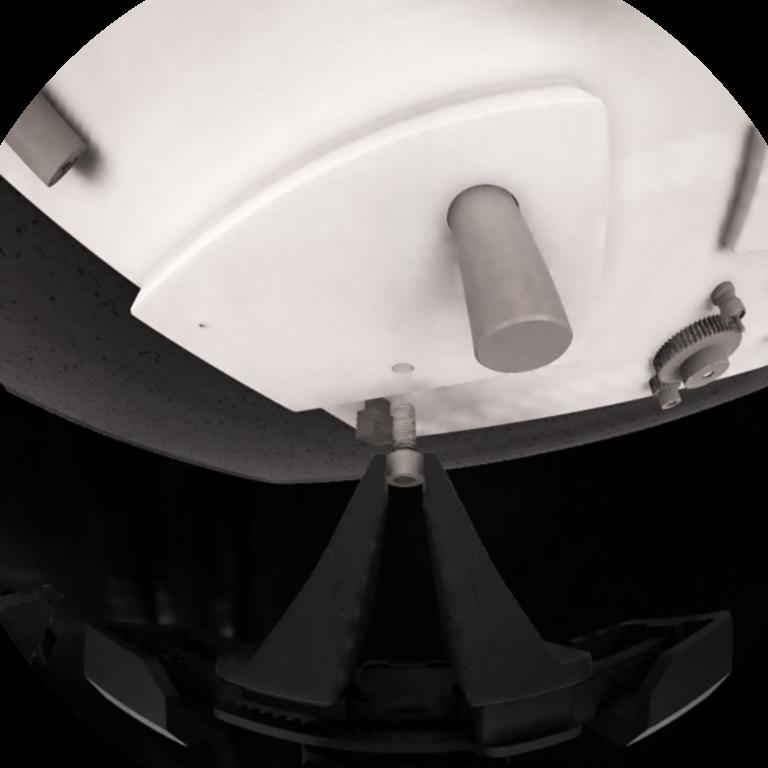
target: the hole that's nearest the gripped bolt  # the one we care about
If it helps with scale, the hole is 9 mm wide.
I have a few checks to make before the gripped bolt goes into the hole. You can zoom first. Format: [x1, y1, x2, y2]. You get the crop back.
[310, 310, 500, 500]
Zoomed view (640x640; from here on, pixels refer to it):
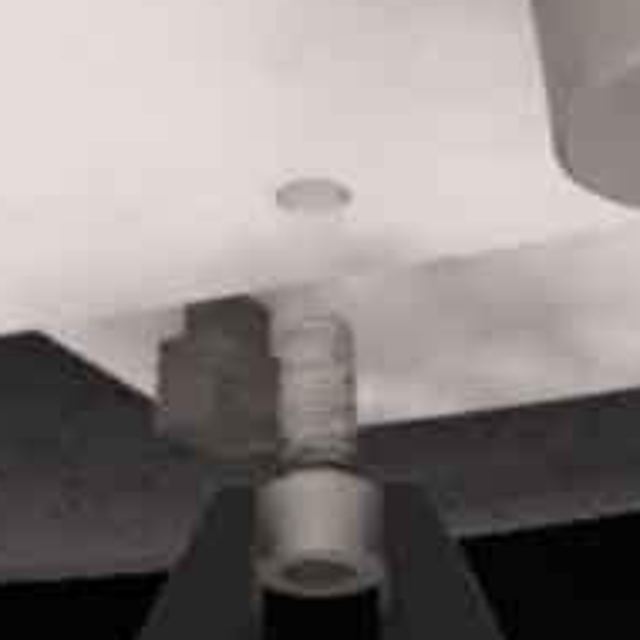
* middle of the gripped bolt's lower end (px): [316, 332]
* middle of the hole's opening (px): [313, 198]
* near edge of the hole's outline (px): [313, 179]
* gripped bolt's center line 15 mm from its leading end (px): [318, 453]
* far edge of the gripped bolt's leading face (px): [316, 354]
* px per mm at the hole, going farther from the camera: 4.1
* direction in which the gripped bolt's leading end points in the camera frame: [0.02, -0.77, 0.64]
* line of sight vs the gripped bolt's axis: 55°

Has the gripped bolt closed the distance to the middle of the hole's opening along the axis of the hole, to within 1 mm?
no
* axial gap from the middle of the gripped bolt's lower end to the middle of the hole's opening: 18.0 mm
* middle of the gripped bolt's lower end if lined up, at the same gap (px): [315, 340]
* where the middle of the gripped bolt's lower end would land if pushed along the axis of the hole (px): [314, 189]

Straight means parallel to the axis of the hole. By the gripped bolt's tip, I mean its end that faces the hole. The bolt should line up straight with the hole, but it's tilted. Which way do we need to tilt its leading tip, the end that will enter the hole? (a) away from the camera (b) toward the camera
b

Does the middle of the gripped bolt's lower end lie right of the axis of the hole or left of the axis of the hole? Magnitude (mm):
0.2 mm right

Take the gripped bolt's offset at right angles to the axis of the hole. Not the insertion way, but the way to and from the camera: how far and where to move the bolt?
2.2 mm farther from the camera

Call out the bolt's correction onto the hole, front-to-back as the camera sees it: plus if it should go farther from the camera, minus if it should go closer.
+2.2 mm
